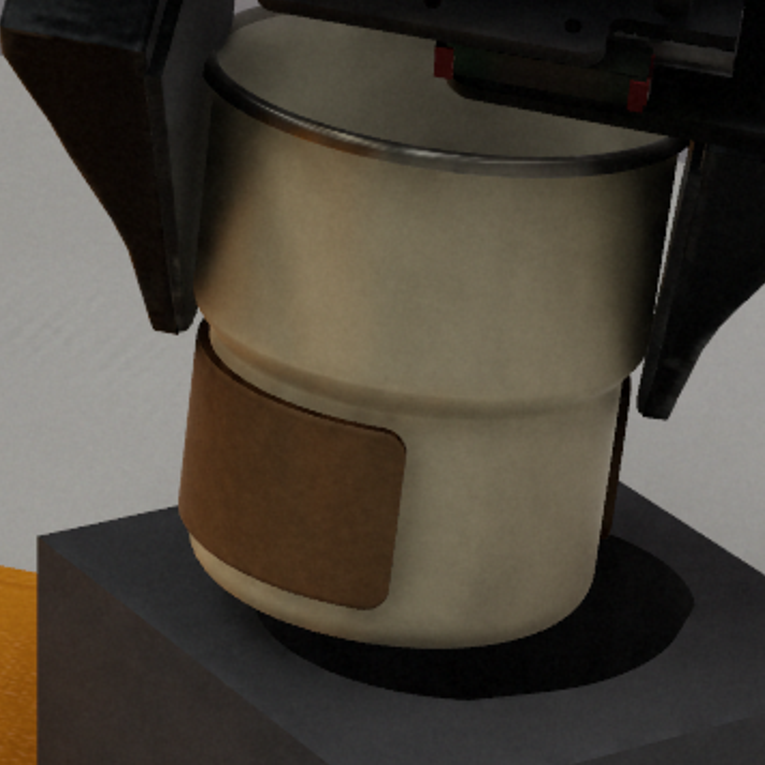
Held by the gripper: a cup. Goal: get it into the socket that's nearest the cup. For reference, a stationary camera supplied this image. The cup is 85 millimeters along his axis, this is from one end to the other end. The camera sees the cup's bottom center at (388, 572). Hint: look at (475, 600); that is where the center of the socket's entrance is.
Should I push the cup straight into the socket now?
Not yet. Tilt the cup's back end 5 deg left, pivoting on its bottom. Shift the cup 14.3 mm right. Then slide it straight in.
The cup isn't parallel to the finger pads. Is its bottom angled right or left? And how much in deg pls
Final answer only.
Right, 1 deg
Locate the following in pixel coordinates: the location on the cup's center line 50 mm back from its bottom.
(426, 283)
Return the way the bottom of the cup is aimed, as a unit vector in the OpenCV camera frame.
[-0.14, 0.89, 0.42]
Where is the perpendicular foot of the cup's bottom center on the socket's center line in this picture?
(476, 574)
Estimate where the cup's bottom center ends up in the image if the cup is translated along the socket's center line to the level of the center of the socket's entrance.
(387, 598)
